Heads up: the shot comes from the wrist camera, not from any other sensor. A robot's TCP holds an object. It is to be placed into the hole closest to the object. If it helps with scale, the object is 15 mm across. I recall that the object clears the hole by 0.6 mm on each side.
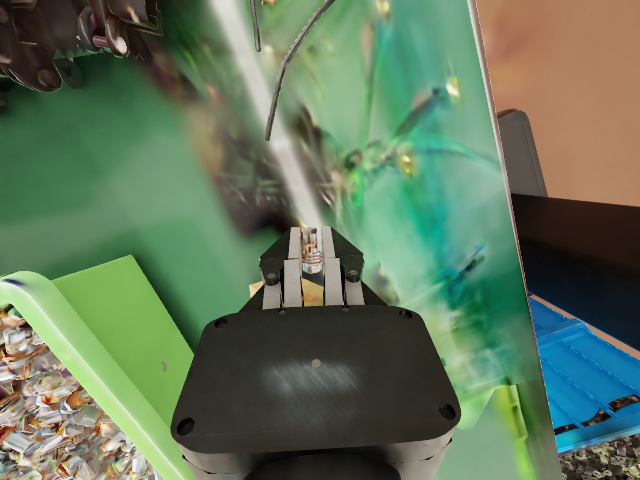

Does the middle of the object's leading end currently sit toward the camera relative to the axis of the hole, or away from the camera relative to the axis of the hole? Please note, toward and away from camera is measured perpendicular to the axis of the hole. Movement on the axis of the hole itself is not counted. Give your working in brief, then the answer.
Leading end at x=312, y=270, hole at x=302, y=297
Gap along the axis ≈ 24.7 mm
Pushed straight in, it lands at x=314, y=301
Its miss has a component of 5.3 px toward the camera
Scale that way ≈ 0.6 px/mm
Offset = 5.3 / 0.6 = 8.8 mm
So: Toward
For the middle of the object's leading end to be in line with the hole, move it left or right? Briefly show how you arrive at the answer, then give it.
Leading end at x=312, y=270, hole at x=302, y=297
Gap along the axis ≈ 24.7 mm
Pushed straight in, it lands at x=314, y=301
Its miss has a component of 11.8 px right
Scale that way ≈ 1.33 px/mm
Offset = 11.8 / 1.33 = 8.9 mm
So: Left
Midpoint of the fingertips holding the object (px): x=311, y=244
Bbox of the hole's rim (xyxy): [291, 293, 313, 302]
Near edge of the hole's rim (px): x=302, y=302
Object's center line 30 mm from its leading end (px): x=310, y=229
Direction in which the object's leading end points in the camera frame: [0.05, 0.97, 0.24]
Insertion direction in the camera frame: [0.05, 0.97, 0.24]
